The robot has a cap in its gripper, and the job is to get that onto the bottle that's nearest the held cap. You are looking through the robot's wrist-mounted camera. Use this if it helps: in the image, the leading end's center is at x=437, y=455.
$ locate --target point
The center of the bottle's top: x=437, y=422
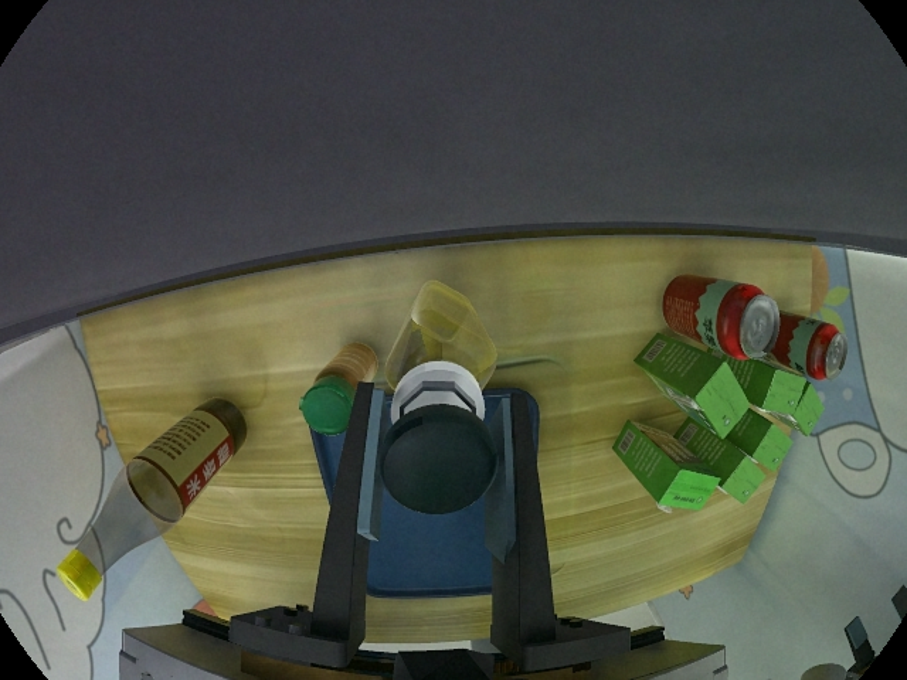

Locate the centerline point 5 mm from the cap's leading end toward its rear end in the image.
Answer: x=438, y=464
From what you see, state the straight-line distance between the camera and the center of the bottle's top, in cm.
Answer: 12.2 cm
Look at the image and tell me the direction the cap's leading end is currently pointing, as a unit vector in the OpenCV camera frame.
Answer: [-0.06, -0.17, 0.98]
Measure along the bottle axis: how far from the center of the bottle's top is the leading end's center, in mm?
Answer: 20.5 mm
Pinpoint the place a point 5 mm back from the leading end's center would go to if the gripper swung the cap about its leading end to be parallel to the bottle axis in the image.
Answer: x=438, y=465
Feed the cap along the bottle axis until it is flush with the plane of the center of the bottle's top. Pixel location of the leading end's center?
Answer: x=437, y=422
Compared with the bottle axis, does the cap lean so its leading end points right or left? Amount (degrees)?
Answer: 1 deg left
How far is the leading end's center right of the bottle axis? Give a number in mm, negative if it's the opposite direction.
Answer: 0.0
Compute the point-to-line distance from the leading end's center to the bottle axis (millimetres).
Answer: 0.0
